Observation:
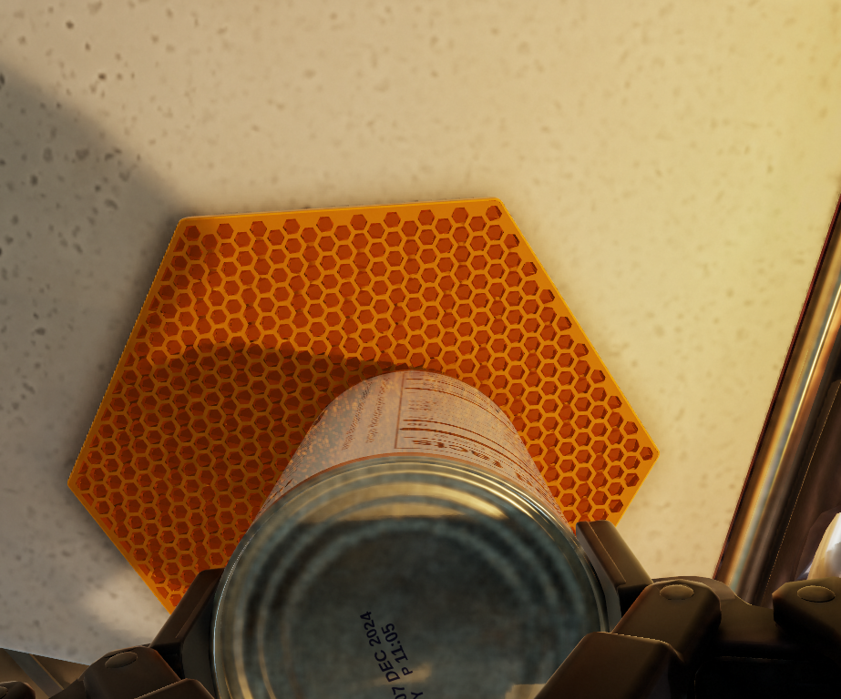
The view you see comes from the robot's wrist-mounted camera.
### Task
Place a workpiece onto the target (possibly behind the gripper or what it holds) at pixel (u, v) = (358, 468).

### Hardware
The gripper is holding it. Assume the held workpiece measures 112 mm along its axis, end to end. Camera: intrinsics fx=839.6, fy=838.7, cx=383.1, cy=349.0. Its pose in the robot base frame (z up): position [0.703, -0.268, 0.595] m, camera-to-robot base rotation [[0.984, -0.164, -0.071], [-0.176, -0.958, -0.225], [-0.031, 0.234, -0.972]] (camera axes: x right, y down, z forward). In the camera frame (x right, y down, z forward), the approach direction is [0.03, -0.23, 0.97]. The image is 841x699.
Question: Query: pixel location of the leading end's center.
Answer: (412, 485)

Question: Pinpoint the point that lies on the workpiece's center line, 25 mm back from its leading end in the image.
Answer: (411, 509)

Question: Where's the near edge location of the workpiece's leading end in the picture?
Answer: (422, 369)

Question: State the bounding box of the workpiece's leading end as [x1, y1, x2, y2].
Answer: [295, 369, 530, 597]

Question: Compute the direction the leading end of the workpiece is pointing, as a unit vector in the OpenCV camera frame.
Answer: [0.04, -0.11, 0.99]

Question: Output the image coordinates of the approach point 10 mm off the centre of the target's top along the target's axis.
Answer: (356, 480)

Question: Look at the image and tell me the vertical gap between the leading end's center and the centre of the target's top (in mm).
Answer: 9

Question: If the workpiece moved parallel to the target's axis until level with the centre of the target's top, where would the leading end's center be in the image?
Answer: (412, 474)

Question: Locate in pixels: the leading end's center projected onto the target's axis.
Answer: (356, 479)

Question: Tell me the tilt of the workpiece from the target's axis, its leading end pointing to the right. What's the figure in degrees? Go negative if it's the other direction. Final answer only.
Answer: 1

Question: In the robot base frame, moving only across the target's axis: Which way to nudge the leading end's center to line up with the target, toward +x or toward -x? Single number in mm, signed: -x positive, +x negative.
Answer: 17

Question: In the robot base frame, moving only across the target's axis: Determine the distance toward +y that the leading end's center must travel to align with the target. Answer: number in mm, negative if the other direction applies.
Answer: 5

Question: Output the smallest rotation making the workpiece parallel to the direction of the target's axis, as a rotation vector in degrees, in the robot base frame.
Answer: [7, -1, 0]

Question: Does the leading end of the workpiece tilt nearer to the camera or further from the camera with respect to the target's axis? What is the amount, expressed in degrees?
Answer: 7° further

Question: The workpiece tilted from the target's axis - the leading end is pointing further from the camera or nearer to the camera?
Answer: further

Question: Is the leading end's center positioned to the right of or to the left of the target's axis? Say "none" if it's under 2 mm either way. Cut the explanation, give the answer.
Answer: right

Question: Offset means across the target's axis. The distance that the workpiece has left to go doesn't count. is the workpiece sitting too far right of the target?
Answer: yes

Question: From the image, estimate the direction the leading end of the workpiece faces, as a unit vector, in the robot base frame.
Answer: [-0.01, -0.12, -0.99]
